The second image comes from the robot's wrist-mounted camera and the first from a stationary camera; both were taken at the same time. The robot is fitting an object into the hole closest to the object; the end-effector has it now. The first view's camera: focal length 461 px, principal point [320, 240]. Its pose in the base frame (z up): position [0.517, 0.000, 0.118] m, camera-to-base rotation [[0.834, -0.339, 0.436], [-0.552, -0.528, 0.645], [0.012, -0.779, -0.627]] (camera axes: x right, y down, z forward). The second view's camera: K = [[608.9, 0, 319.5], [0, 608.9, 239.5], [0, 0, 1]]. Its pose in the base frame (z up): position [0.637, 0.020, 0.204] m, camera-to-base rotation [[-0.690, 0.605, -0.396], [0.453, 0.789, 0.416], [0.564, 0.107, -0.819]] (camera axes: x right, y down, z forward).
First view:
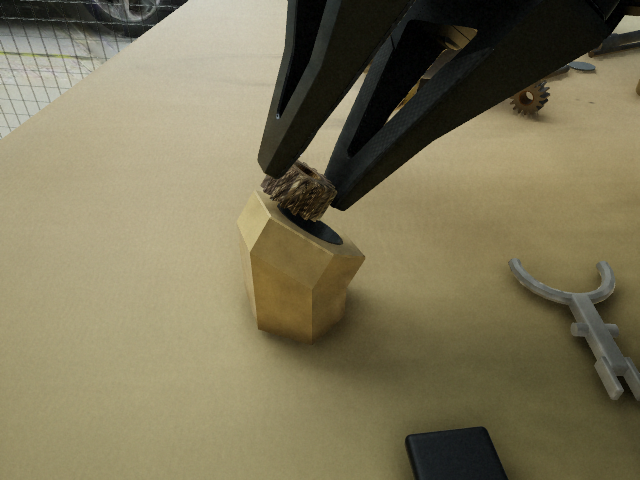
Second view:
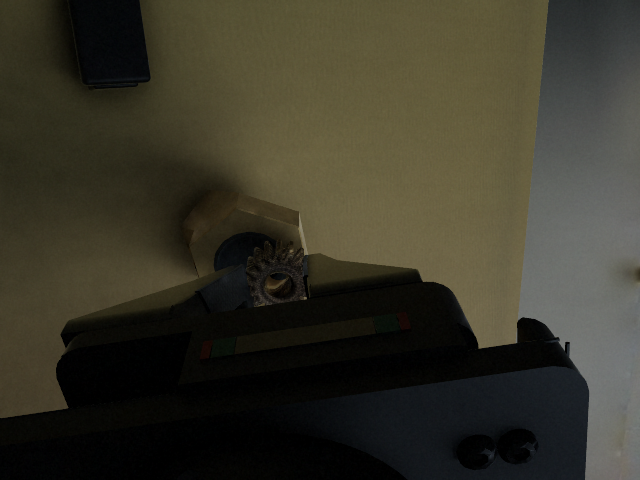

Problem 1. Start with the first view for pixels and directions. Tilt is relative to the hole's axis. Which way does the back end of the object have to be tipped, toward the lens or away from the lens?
Away from the lens
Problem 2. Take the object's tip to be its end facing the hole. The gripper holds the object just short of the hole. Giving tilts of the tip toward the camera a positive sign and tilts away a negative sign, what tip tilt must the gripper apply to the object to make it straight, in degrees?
+4°
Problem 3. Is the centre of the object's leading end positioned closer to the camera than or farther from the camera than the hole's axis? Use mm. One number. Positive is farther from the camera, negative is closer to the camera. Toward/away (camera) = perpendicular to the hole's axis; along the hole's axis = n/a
-3.0
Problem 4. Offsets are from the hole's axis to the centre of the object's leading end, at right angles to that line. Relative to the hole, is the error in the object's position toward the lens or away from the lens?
Toward the lens
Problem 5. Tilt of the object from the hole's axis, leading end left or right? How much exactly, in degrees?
1° left
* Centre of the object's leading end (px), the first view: [290, 201]
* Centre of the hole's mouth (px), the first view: [310, 223]
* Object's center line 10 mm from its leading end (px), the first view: [307, 174]
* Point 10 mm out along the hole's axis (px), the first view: [326, 196]
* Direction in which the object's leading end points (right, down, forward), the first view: [-0.52, 0.80, 0.31]
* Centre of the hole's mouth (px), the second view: [251, 265]
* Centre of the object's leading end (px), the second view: [279, 269]
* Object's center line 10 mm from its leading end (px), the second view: [278, 283]
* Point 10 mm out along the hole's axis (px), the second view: [249, 281]
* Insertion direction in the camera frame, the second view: [-0.04, -0.45, 0.89]
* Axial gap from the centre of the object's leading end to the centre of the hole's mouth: 3.4 mm
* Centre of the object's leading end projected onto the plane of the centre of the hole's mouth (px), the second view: [279, 264]
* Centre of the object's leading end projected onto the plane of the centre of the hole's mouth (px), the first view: [285, 211]
